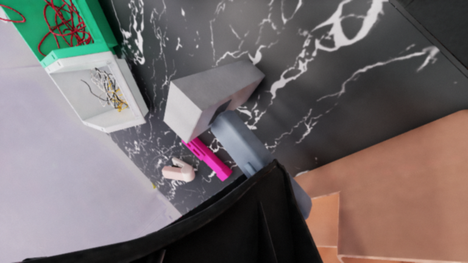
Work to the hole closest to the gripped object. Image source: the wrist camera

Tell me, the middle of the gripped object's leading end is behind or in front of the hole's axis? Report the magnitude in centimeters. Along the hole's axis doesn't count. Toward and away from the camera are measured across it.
Can't tell exactly from this view: somewhere between 0.20 cm in front and 1.30 cm behind. I'd look again from closer, or from another side.

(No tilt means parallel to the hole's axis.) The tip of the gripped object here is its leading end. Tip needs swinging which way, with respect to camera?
Toward the camera.

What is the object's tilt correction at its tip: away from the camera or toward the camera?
The tip needs 7° toward the camera.

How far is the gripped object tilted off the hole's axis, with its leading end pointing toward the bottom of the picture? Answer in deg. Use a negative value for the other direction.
-6

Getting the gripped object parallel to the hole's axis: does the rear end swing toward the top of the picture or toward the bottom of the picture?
up

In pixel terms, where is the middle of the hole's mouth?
(219, 112)

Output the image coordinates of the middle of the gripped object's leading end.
(220, 118)

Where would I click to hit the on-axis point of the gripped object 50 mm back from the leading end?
(259, 165)

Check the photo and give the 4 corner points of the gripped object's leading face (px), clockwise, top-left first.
(218, 112), (231, 108), (221, 122), (208, 127)

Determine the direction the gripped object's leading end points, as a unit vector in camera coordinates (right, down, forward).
[-0.63, -0.75, 0.18]

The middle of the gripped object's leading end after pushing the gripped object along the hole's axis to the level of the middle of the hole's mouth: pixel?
(219, 117)
